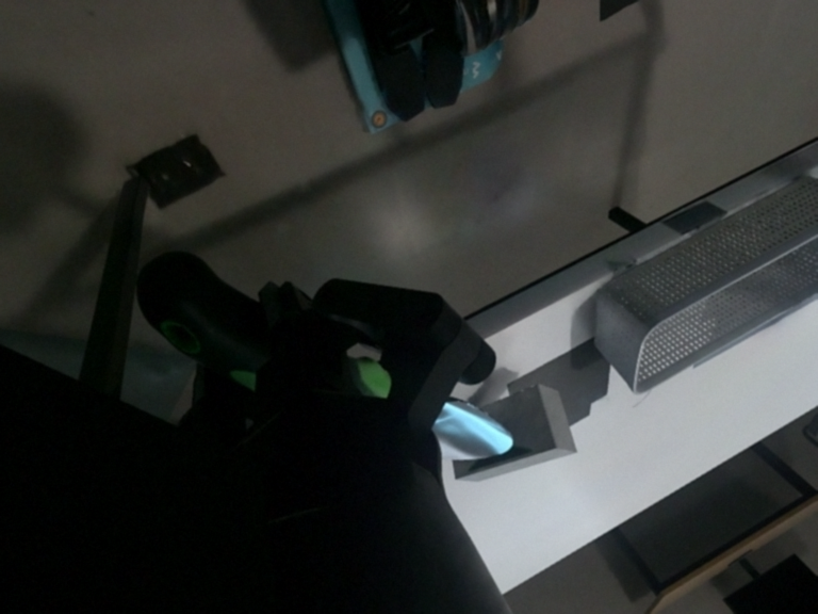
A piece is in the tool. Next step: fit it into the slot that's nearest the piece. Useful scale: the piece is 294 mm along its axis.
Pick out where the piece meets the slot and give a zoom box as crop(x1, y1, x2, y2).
crop(250, 210, 600, 560)
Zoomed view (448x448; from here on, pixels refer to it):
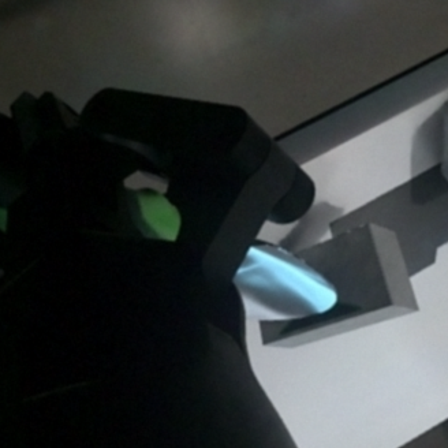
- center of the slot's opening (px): (317, 315)
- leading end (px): (312, 313)
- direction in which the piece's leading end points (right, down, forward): [0.54, 0.46, 0.71]
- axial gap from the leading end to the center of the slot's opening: 8.1 mm
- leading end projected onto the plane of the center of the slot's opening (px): (319, 314)
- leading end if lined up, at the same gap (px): (309, 314)

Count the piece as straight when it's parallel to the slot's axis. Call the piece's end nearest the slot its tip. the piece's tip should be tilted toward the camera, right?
yes

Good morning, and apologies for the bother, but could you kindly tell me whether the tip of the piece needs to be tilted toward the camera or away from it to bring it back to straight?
Toward

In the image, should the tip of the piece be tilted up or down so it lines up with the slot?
up
